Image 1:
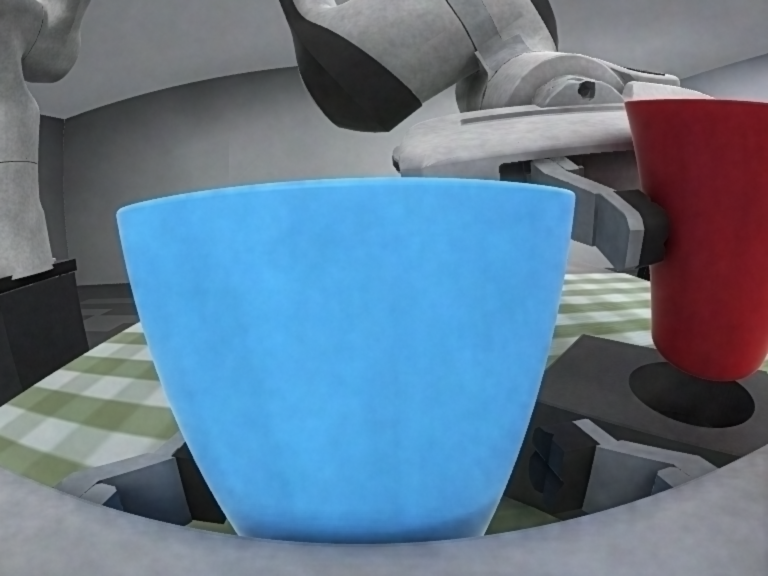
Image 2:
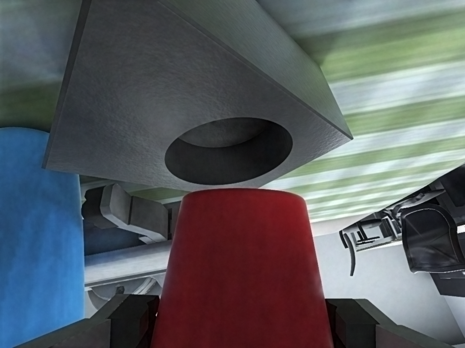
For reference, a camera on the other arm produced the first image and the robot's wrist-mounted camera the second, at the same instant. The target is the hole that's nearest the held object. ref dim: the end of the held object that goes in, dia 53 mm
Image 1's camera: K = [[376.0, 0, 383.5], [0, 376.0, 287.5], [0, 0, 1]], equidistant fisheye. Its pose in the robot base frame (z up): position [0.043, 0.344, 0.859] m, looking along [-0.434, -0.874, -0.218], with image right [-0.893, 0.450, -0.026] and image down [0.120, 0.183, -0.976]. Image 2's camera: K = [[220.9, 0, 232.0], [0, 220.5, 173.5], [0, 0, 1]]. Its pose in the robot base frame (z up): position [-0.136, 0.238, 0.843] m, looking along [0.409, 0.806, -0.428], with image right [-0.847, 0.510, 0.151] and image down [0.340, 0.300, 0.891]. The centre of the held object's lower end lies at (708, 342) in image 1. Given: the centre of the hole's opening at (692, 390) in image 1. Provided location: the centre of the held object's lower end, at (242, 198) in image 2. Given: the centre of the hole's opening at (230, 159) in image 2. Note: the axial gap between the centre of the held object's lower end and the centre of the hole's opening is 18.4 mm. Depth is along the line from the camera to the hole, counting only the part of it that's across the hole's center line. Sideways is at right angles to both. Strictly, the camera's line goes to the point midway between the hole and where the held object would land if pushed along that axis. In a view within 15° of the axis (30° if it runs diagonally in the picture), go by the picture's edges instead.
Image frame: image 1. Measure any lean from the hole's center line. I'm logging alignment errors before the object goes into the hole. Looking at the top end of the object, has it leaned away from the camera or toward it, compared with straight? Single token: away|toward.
toward

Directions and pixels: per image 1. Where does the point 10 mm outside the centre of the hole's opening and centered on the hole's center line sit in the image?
(699, 365)

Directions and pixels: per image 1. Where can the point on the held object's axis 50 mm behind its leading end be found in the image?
(727, 204)

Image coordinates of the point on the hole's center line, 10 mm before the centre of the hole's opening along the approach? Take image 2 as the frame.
(233, 180)

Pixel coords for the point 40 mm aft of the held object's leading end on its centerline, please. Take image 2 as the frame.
(241, 311)

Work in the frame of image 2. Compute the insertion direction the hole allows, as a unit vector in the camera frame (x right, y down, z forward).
[-0.15, -0.89, 0.43]

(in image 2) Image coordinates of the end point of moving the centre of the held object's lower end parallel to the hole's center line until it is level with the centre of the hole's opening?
(235, 158)

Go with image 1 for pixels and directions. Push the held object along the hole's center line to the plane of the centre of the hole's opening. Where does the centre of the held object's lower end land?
(697, 389)
